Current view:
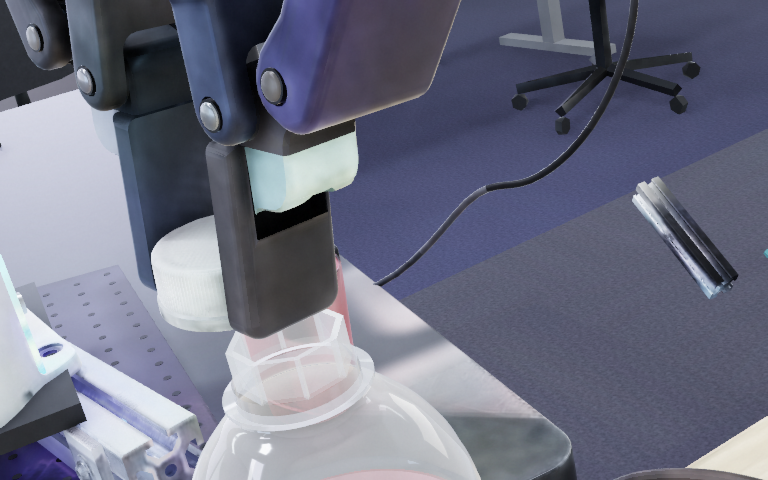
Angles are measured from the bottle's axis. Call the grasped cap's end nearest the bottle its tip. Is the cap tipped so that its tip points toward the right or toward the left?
Its tip points toward the left.
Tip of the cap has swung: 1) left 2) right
1
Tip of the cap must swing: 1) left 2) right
2
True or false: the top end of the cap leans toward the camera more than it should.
True
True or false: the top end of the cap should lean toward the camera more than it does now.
False
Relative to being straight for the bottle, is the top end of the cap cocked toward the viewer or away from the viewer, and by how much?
Toward the viewer, 4°
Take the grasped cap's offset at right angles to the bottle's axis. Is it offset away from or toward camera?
Away
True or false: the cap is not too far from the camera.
False
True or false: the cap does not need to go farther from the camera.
True
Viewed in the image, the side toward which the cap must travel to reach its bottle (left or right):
Right
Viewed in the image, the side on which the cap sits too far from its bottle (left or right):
Left
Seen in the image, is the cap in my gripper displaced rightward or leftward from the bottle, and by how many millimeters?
Leftward, 8 mm
